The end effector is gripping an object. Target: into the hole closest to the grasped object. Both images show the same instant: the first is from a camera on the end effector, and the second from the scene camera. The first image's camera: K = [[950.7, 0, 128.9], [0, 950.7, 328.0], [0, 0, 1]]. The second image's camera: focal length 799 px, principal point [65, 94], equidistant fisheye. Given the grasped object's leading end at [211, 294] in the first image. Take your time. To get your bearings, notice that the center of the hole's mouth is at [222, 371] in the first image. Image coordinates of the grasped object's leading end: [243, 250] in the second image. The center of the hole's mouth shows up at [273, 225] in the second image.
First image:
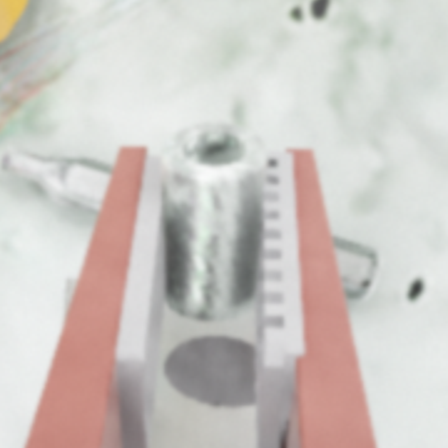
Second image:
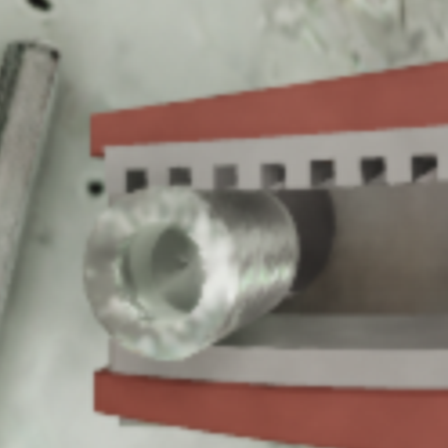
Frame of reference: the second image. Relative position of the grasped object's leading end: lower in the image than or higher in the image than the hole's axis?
lower

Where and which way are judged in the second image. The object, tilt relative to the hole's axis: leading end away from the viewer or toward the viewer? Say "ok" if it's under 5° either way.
away

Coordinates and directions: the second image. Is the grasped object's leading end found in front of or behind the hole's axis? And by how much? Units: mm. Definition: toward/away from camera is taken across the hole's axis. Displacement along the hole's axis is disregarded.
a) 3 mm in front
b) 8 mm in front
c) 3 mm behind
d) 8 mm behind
a
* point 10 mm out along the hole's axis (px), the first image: [230, 321]
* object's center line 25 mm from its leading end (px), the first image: [214, 149]
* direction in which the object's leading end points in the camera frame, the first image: [0.04, 0.71, 0.70]
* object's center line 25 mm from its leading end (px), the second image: [159, 274]
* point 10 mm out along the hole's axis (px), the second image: [243, 220]
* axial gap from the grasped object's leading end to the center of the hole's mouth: 16 mm
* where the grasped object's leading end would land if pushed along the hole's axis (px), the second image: [292, 253]
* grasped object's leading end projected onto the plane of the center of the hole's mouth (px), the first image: [199, 380]

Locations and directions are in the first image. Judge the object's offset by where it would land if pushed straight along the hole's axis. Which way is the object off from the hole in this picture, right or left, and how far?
Left, 3 mm

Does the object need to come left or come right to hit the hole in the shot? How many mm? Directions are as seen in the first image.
Right, 3 mm
